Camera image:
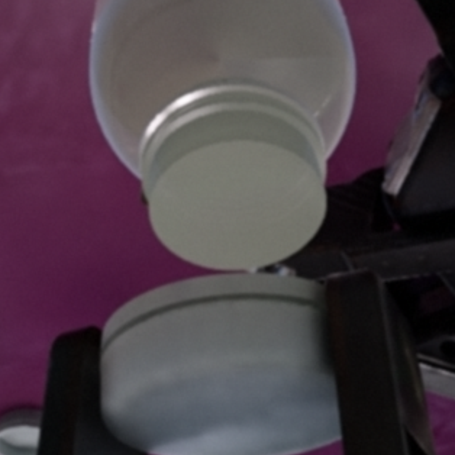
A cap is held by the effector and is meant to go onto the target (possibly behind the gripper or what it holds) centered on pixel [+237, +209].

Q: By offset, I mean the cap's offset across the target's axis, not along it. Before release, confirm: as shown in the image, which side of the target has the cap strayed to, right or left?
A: Left
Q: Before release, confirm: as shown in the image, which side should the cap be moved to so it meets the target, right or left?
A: Right
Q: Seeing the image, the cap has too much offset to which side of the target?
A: The left
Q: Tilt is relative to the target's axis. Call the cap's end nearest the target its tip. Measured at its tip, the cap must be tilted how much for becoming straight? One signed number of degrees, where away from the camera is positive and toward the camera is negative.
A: +13°
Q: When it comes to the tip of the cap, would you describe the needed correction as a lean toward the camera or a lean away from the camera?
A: Away
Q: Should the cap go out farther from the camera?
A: Yes
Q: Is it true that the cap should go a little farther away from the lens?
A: Yes
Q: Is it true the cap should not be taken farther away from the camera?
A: No
